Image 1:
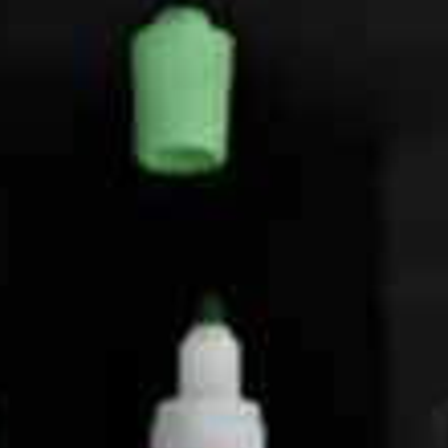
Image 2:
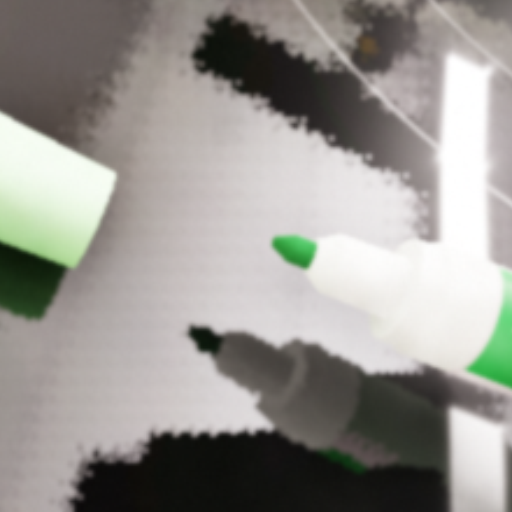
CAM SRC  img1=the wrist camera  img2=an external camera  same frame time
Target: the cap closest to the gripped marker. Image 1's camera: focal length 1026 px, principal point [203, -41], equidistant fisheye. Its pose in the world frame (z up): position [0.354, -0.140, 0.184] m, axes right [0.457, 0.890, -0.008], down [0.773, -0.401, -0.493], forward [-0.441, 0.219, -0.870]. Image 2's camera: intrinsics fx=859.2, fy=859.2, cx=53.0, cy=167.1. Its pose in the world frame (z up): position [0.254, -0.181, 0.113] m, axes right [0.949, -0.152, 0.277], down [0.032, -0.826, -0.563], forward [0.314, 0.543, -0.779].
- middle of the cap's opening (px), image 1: [180, 159]
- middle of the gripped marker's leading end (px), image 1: [210, 293]
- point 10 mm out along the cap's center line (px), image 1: [179, 213]
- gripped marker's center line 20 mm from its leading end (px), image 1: [208, 411]
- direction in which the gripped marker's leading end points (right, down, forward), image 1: [0.02, -0.82, 0.57]
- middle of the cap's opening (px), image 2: [94, 220]
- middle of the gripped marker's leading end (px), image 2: [272, 241]
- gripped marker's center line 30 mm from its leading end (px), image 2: [465, 315]
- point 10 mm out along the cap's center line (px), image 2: [154, 247]
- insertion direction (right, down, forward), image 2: [-0.91, -0.41, -0.03]
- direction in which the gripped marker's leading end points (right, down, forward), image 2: [-0.93, -0.36, 0.05]
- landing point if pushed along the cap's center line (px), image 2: [117, 171]
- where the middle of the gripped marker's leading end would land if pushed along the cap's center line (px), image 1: [210, 148]
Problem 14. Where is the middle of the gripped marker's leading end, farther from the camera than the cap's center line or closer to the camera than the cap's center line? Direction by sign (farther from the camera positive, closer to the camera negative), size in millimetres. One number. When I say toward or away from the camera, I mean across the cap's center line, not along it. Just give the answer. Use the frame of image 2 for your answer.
-2
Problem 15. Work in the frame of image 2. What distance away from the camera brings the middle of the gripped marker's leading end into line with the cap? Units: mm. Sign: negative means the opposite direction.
2
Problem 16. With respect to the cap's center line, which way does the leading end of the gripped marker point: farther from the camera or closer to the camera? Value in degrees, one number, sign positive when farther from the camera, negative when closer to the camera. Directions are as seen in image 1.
5
